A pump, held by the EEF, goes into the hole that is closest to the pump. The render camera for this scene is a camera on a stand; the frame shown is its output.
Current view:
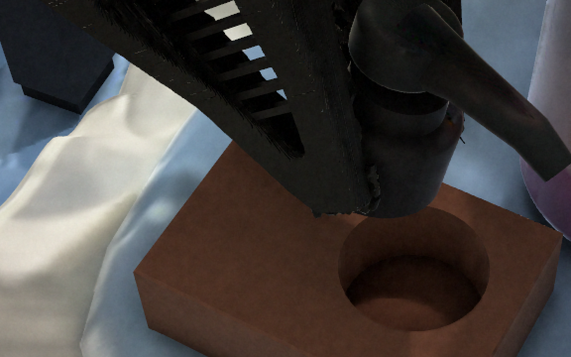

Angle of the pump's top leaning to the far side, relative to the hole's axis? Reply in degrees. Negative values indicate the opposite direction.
6

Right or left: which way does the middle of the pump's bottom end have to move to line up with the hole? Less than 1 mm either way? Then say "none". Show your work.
Bottom at [369, 161], hole at [413, 266]
Gap along the axis ≈ 31.0 mm
Pushed straight in, it lands at [371, 245]
Its miss has a component of 42.2 px left
Scale that way ≈ 4.5 px/mm
Offset = 42.2 / 4.5 = 9.4 mm
So: Right

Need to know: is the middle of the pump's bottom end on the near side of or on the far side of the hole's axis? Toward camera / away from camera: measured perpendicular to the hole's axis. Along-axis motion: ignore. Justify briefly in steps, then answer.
Bottom at [369, 161], hole at [413, 266]
Gap along the axis ≈ 31.0 mm
Pushed straight in, it lands at [371, 245]
Its miss has a component of 20.6 px to the far side
Scale that way ≈ 3.76 px/mm
Offset = 20.6 / 3.76 = 5.5 mm
So: Far side

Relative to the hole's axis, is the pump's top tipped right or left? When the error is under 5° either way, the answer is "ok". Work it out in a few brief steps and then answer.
Bottom at [369, 161]
30 mm back along its center line: [407, 58]
If it were straight, that would be at [367, 65]
The difference has a component of 40.2 px right
At about 5.28 px/mm, that's 40.2 / 5.28 = 7.6 mm
Its top leans asin(7.6 / 30) = 15° that way, so its bottom points left
So: Right

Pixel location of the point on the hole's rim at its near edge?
[414, 332]

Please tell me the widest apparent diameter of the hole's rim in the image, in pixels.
152 px

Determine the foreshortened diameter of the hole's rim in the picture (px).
125 px

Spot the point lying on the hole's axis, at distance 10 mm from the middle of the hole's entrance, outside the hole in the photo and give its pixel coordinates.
[414, 240]

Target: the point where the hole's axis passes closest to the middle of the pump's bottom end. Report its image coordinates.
[415, 183]

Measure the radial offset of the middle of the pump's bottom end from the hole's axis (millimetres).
10.9 mm
